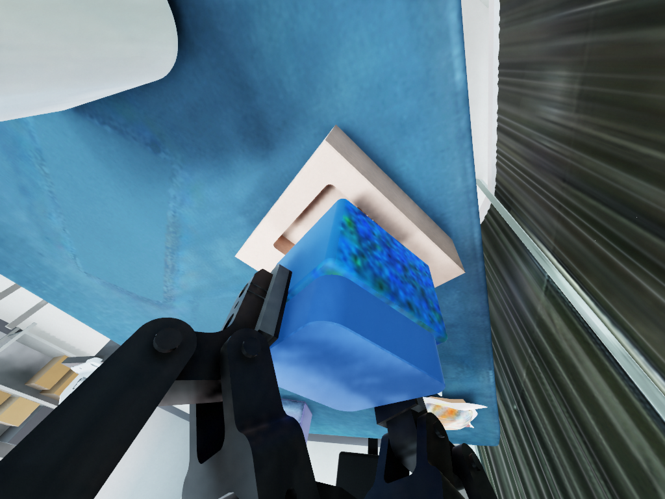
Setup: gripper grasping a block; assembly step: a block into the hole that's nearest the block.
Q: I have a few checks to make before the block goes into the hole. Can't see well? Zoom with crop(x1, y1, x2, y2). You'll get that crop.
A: crop(180, 70, 540, 430)
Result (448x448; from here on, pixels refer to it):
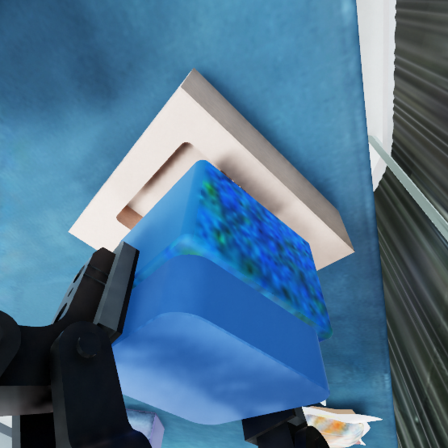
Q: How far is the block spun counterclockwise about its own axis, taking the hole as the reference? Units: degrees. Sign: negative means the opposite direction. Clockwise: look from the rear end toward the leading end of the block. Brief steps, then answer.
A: Across its leading end, its midline runs from (153, 206) to (257, 277)
Matched to the hole, that would run from (154, 205) to (256, 278)
So it's rolled about 1° counterclockwise
=> 1
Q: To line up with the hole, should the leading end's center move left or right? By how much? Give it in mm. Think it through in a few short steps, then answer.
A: Leading end at (209, 244), hole at (193, 220)
Gap along the axis ≈ 22.6 mm
Pushed straight in, it lands at (214, 215)
Its miss has a component of 18.9 px right
Scale that way ≈ 1.87 px/mm
Offset = 18.9 / 1.87 = 10.1 mm
=> 10.1 mm left
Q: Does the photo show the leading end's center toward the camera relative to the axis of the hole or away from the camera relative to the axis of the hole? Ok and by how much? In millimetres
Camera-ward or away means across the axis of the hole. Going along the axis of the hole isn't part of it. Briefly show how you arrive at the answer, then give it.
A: Leading end at (209, 244), hole at (193, 220)
Gap along the axis ≈ 22.6 mm
Pushed straight in, it lands at (214, 215)
Its miss has a component of 9.1 px toward the camera
Scale that way ≈ 1.47 px/mm
Offset = 9.1 / 1.47 = 6.2 mm
=> 6.2 mm toward
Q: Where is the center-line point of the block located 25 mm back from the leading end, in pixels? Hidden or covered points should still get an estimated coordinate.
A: (205, 288)
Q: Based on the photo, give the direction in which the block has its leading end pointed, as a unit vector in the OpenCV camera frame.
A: [0.12, -0.65, 0.75]
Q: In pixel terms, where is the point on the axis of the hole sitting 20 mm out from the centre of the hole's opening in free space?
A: (187, 246)
